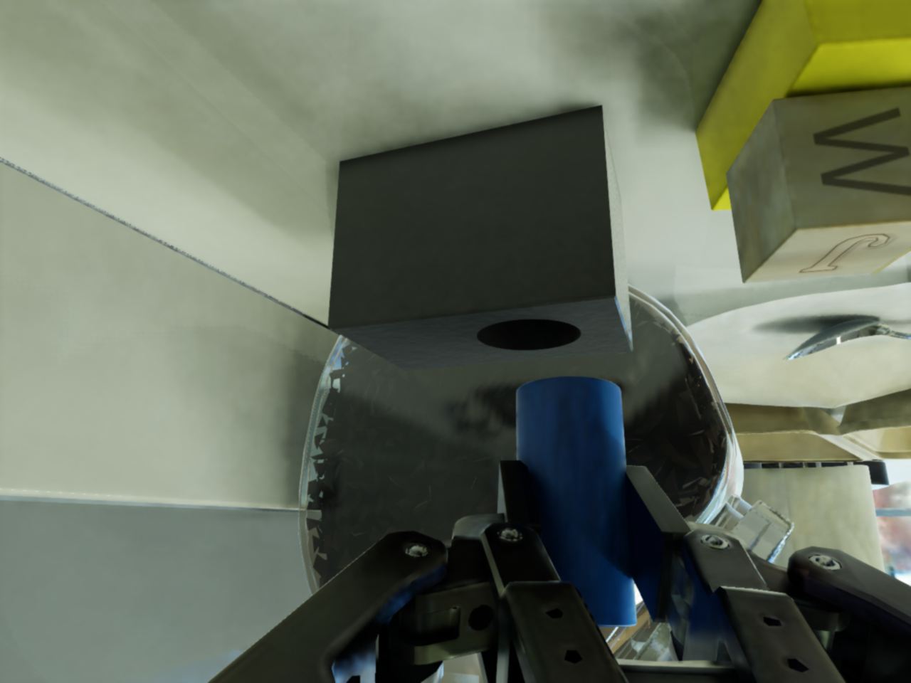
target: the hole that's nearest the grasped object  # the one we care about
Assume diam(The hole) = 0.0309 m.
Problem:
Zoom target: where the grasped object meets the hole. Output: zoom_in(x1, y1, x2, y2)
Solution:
zoom_in(320, 230, 720, 630)
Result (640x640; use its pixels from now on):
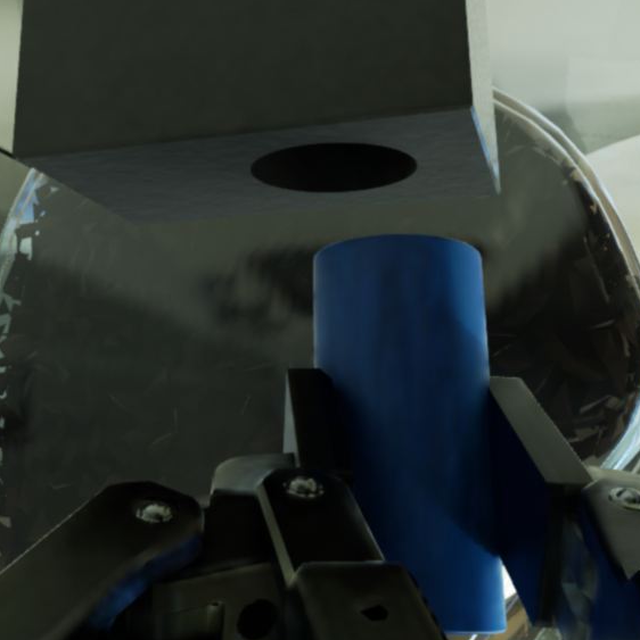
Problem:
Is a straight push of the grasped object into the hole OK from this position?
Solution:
Not yet. Swing the grasped object's back end 4.2° to the far side, pivoting on its leading end. Move the grasped object 10.7 mm left and 3.3 mm to the far side. Then guide it straight in.
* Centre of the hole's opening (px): (333, 169)
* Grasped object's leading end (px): (396, 257)
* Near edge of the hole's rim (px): (329, 142)
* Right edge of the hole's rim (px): (417, 166)
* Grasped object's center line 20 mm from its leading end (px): (400, 371)
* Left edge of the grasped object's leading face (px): (313, 258)
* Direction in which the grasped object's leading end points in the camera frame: [0.03, -0.93, 0.36]
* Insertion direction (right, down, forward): [0.01, -0.96, 0.29]
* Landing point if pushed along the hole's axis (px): (391, 162)
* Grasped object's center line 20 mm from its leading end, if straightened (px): (401, 372)
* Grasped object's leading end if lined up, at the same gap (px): (335, 263)
